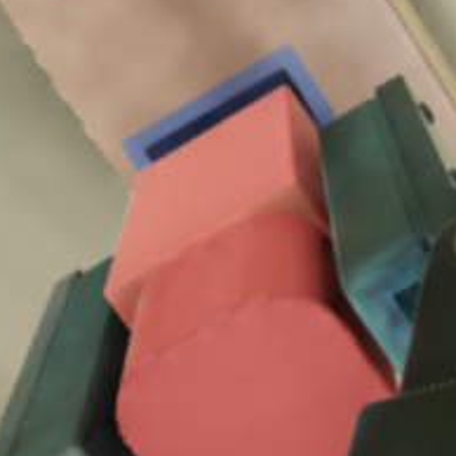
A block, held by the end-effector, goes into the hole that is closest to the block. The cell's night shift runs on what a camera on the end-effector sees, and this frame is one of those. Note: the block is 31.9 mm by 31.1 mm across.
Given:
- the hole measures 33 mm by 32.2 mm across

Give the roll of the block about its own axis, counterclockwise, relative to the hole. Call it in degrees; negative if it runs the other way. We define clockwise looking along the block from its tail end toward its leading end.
-1
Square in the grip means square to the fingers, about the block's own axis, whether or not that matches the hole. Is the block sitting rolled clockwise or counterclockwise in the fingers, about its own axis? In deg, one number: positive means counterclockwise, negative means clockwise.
-1
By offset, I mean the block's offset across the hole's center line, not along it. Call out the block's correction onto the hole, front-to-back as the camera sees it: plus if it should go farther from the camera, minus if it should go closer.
+1.9 mm
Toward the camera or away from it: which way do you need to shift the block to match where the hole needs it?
Away
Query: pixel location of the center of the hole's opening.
(259, 179)
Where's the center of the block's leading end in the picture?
(259, 199)
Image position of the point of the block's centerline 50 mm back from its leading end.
(262, 380)
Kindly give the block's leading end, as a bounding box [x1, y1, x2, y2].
[135, 82, 380, 310]
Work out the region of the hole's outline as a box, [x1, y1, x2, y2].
[142, 66, 376, 286]
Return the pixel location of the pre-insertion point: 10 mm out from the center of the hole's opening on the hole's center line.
(252, 202)
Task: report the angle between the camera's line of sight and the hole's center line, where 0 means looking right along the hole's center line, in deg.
25°
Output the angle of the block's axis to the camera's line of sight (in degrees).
26°
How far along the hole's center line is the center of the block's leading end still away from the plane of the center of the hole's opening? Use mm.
12.1 mm
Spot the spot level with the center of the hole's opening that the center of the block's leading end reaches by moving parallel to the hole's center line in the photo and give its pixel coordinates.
(266, 172)
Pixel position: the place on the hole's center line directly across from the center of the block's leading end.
(251, 207)
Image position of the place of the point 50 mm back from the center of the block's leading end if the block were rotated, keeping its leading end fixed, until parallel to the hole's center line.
(212, 374)
